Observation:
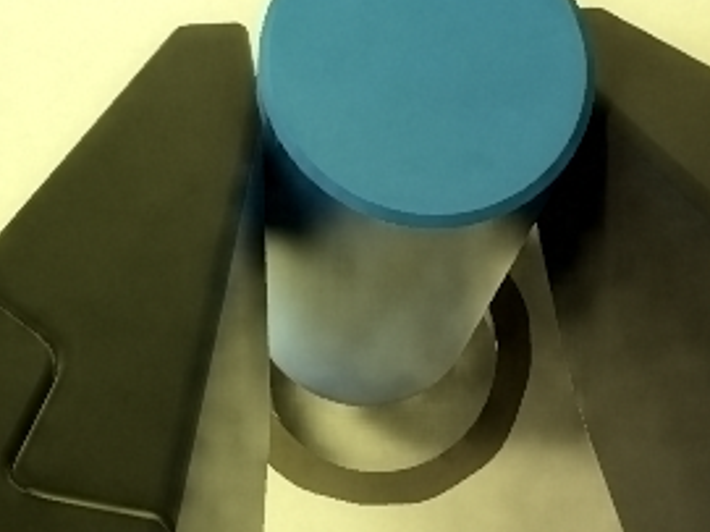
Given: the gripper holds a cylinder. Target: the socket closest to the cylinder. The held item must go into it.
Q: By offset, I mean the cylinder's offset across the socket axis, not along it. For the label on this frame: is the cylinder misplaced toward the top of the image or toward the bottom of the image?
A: Top

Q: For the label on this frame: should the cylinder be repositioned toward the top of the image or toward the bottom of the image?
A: Bottom

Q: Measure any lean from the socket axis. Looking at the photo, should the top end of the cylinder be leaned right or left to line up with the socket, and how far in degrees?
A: Left, 8°
